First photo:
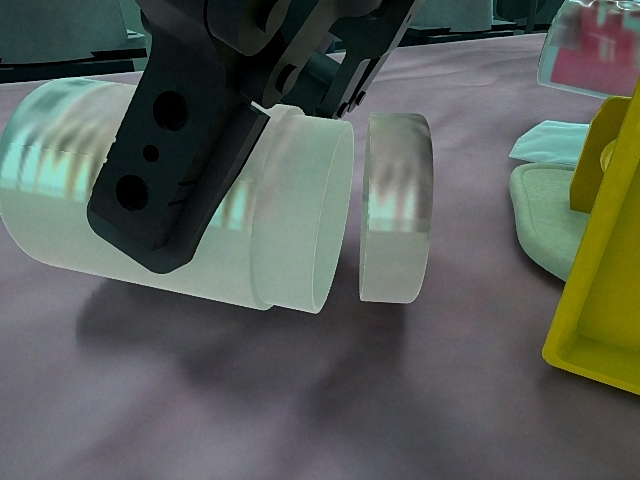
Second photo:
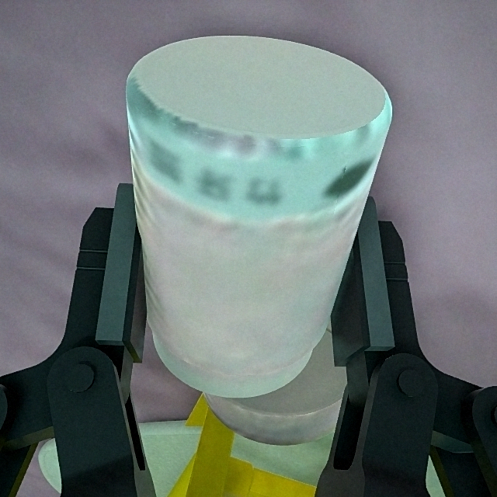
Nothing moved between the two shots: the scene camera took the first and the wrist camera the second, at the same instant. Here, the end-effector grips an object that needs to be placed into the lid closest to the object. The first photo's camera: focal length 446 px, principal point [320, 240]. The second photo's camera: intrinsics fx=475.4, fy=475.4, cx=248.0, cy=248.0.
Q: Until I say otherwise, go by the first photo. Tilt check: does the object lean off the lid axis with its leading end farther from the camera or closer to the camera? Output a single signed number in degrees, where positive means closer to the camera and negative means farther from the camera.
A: 6
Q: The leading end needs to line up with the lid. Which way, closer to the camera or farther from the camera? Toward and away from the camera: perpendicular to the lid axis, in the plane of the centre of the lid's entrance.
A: farther
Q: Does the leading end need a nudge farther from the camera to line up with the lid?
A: yes
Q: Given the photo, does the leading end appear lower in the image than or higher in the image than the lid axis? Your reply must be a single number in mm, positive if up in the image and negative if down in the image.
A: -3
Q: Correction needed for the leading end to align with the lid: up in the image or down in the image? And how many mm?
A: 3 mm up
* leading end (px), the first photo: [335, 219]
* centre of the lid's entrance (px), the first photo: [364, 208]
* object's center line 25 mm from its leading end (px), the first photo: [239, 202]
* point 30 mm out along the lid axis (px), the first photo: [254, 203]
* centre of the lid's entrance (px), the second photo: [280, 343]
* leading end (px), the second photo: [234, 326]
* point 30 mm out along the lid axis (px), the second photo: [280, 263]
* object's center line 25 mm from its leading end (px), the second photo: [241, 263]
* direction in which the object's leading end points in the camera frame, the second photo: [-0.09, 0.75, 0.66]
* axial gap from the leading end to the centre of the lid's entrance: 7 mm
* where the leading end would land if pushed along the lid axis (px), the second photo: [236, 343]
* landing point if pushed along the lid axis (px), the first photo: [365, 220]
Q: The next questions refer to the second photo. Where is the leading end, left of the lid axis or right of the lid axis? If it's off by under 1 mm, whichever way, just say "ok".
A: left
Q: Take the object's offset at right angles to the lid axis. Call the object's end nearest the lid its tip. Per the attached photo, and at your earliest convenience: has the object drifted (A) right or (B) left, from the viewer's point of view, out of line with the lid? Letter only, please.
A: B
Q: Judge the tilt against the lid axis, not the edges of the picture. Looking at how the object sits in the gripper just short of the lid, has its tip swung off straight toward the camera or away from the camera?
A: Its tip has swung 6° away from the camera.
